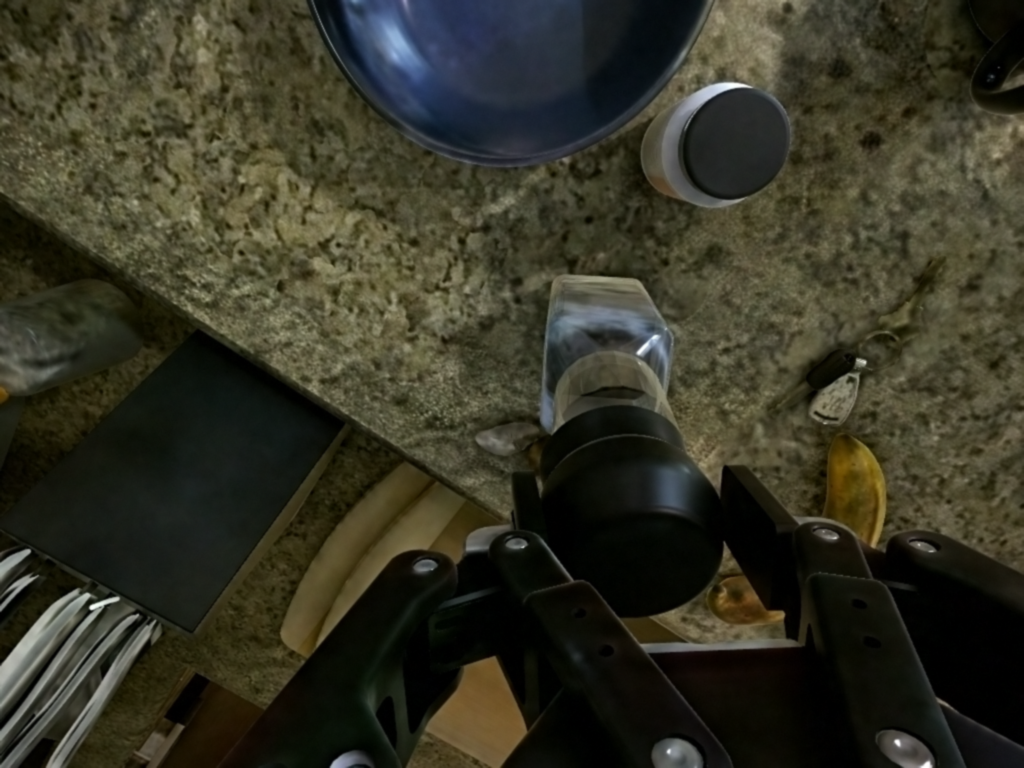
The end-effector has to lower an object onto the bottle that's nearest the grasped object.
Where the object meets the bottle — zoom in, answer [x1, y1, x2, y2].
[470, 350, 760, 640]
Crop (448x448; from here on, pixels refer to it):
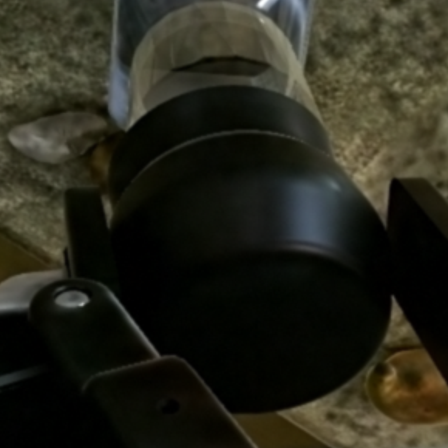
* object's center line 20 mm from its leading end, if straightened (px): (227, 228)
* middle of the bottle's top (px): (224, 150)
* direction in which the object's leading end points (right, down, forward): [-0.02, -0.54, 0.84]
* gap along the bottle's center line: 11 mm
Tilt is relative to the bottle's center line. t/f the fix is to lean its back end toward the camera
true
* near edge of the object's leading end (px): (206, 86)
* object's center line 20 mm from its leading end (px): (237, 245)
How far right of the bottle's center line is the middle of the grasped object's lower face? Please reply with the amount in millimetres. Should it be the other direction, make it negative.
-2
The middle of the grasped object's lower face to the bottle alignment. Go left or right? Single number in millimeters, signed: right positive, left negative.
+2
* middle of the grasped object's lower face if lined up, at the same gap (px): (229, 175)
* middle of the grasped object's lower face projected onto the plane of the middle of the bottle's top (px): (215, 151)
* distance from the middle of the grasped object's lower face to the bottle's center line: 2 mm
